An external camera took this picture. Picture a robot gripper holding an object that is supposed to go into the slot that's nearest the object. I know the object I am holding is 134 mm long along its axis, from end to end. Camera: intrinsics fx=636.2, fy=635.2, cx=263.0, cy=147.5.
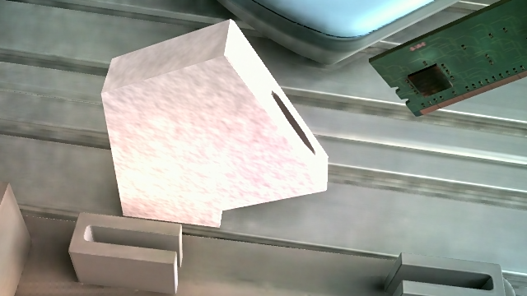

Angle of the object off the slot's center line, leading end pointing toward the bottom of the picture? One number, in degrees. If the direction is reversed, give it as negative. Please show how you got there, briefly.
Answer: Leading end at (393,89)
30 mm back along its center line: (486,51)
If it were straight, that would be at (492,64)
The difference has a component of 13.5 px toward the top of the picture
At about 3.42 px/mm, that's 13.5 / 3.42 = 3.9 mm
Its tail end leans asin(3.9 / 30) = 7° that way, so its leading end points toward the bottom of the picture
So: 7
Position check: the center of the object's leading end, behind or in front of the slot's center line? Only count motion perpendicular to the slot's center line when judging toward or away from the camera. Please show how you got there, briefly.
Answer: Leading end at (393,89), slot at (294,124)
Gap along the axis ≈ 33.1 mm
Pushed straight in, it lands at (297,113)
Its miss has a component of 5.6 px away from the viewer
Scale that way ≈ 1.08 px/mm
Offset = 5.6 / 1.08 = 5.2 mm
So: behind
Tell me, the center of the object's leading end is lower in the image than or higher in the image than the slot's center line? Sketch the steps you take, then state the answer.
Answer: Leading end at (393,89), slot at (294,124)
Gap along the axis ≈ 33.1 mm
Pushed straight in, it lands at (297,113)
Its miss has a component of 10.1 px toward the top of the picture
Scale that way ≈ 3.01 px/mm
Offset = 10.1 / 3.01 = 3.4 mm
So: higher
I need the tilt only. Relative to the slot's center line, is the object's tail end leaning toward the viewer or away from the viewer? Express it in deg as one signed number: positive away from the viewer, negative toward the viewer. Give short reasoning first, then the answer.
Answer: If it were straight, the object would be seen about 78° from end-on
It's seen about 71° from end-on
Its tail end leans 78 - 71 = 7° toward the viewer, so its leading end points away from the viewer
So: -7
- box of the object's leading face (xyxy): [368, 58, 416, 117]
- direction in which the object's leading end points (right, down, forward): [-0.79, 0.31, 0.53]
